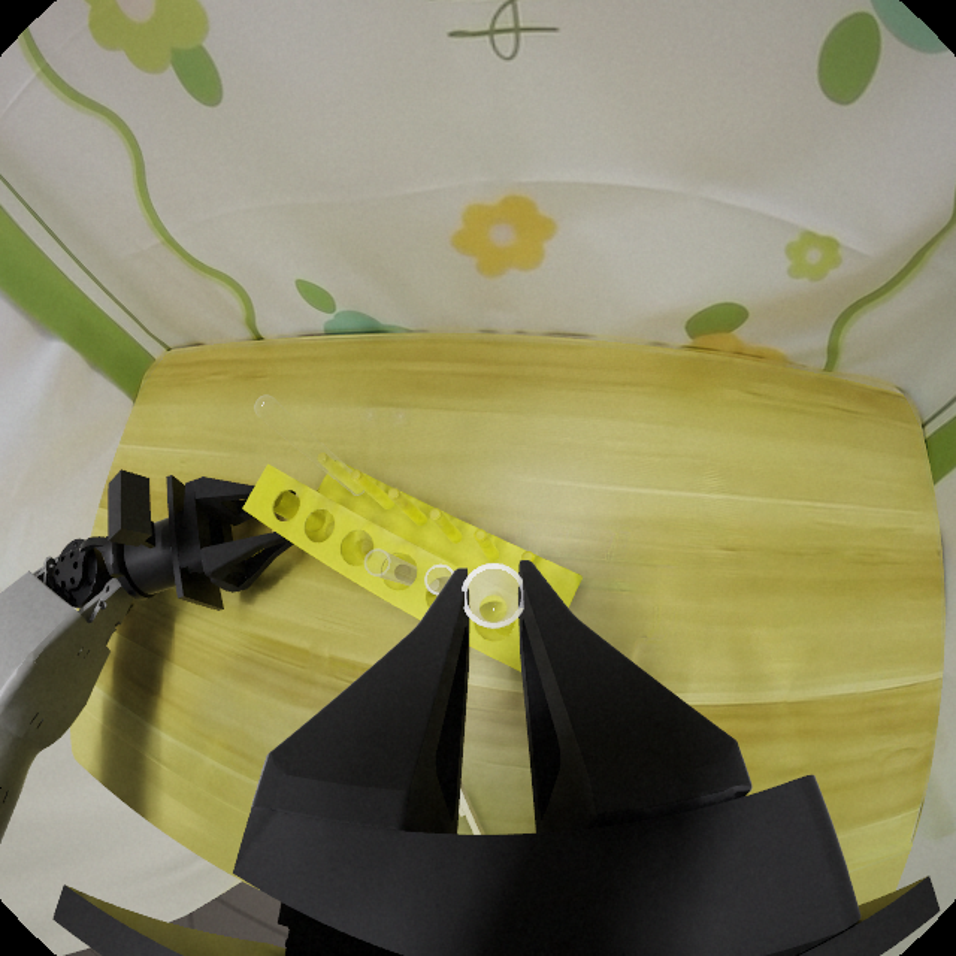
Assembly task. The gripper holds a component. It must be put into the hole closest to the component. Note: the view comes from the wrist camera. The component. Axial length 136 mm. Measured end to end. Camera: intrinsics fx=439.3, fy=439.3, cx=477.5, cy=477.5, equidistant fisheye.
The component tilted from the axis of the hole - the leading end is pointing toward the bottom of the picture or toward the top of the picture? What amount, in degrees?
Up, 2 deg
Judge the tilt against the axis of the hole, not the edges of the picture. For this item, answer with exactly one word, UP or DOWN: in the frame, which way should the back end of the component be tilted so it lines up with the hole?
UP
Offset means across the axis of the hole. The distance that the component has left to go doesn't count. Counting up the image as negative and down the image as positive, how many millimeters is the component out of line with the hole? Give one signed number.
-6.2 mm
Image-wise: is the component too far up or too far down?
Too far up
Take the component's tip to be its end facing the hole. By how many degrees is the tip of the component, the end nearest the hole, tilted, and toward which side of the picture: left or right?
6° to the left
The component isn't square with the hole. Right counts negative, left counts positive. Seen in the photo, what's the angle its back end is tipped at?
-6°
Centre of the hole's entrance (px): [494, 621]
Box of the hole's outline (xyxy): [474, 601, 514, 641]
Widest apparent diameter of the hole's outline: 41 px
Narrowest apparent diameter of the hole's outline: 40 px
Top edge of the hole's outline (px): [494, 600]
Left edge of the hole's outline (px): [473, 621]
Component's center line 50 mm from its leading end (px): [493, 606]
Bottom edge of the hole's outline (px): [494, 641]
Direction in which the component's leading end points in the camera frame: [0.03, 0.31, 0.95]
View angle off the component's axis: 1 deg
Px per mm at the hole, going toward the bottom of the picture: 1.8
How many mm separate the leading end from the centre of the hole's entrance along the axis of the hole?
Unclear from nearly end-on: roughly 3 to 29 mm. A side view would help.
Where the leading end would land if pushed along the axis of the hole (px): [496, 610]
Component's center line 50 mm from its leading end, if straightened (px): [480, 602]
